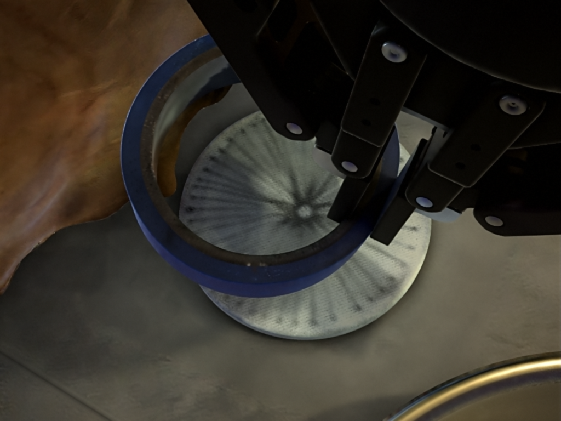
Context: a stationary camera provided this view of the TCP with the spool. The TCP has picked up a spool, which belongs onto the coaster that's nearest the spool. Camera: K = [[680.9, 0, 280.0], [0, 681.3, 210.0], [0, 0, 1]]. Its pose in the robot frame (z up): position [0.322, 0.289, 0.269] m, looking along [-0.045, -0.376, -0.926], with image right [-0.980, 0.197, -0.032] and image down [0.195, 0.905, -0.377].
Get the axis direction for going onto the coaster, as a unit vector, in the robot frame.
[0.00, 0.00, -1.00]
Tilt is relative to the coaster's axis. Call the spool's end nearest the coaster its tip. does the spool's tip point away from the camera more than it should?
yes
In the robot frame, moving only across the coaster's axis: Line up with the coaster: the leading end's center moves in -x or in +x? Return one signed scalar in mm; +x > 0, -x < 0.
-16.2
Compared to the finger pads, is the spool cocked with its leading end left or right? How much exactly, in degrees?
0 deg
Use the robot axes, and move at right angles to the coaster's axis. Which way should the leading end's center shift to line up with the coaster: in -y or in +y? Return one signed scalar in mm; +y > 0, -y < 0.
5.6
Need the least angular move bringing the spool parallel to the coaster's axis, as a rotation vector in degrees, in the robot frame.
[5, 5, 0]
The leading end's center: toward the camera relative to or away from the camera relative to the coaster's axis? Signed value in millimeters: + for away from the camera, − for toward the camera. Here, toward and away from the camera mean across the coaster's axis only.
3.4
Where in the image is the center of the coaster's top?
(304, 210)
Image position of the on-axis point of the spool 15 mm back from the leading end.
(260, 155)
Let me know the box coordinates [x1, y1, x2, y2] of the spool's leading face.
[128, 59, 383, 297]
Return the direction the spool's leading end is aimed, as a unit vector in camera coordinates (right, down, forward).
[-0.08, 0.31, 0.95]
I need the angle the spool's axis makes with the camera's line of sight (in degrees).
22 deg
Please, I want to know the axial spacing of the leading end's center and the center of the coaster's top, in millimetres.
33.4 mm
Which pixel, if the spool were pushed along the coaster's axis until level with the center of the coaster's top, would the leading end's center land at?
(263, 206)
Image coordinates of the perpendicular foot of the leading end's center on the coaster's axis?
(304, 176)
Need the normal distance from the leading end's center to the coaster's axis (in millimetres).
17.1 mm
